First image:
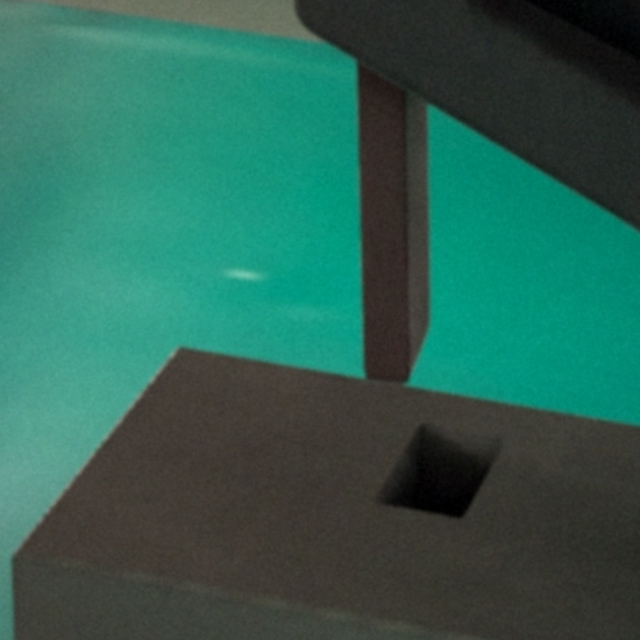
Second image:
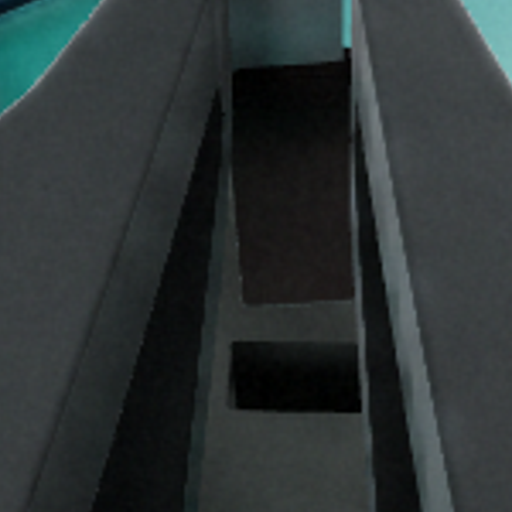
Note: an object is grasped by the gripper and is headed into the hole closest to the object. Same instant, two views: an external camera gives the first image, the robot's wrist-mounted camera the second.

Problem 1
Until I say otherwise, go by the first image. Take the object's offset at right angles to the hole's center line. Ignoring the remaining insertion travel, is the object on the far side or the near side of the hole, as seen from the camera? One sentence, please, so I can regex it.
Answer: It is on the far side.
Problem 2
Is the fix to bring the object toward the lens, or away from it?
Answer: Toward the lens, 1 mm.
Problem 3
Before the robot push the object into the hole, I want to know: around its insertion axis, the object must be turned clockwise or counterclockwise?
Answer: Clockwise
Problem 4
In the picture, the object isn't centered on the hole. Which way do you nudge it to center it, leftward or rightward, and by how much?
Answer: Rightward, 4 mm
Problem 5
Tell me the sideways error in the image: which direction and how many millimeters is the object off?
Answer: Left, 4 mm
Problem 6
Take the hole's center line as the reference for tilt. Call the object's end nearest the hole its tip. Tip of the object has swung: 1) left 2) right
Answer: 2
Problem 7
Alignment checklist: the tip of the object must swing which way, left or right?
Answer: left
